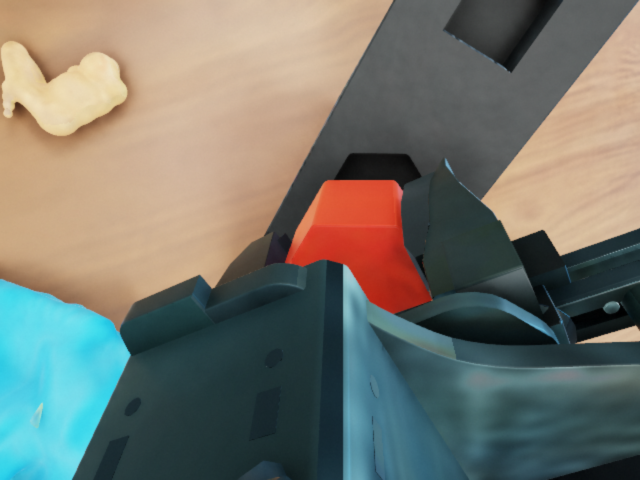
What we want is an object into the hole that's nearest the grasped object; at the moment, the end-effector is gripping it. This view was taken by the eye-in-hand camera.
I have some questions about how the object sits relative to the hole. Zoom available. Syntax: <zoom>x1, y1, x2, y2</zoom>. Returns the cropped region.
<zoom>220, 30, 510, 320</zoom>
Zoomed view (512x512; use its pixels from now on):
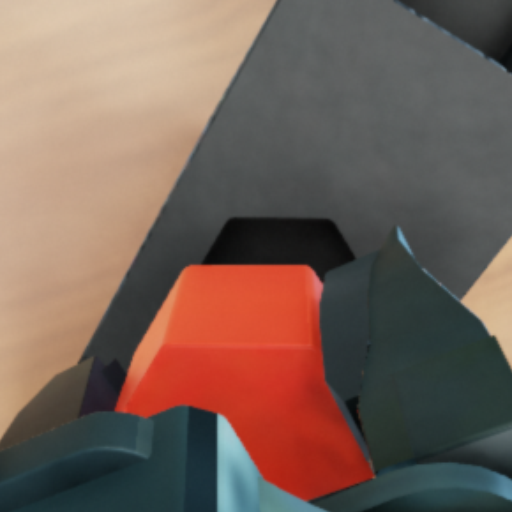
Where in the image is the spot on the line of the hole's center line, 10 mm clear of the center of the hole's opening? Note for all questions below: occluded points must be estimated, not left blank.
(276, 321)
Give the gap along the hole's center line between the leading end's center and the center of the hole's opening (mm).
32 mm
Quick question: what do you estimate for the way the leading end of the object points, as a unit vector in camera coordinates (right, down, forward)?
[0.11, -0.46, 0.88]
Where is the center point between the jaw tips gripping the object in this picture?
(238, 358)
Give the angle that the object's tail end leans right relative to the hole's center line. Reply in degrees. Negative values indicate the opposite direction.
3.7
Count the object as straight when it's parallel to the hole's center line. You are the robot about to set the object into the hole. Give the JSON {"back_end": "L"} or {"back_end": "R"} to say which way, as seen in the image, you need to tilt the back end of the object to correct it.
{"back_end": "L"}
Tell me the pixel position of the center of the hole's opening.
(280, 299)
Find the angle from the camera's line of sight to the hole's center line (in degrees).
22.1 deg
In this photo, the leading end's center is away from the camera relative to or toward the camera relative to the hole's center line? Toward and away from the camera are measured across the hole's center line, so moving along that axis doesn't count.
Toward
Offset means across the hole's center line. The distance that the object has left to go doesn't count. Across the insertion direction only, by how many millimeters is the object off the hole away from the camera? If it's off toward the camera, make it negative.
-3 mm
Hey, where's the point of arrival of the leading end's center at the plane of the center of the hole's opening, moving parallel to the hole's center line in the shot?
(266, 283)
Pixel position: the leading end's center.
(249, 358)
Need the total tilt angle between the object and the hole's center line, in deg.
3.7 deg
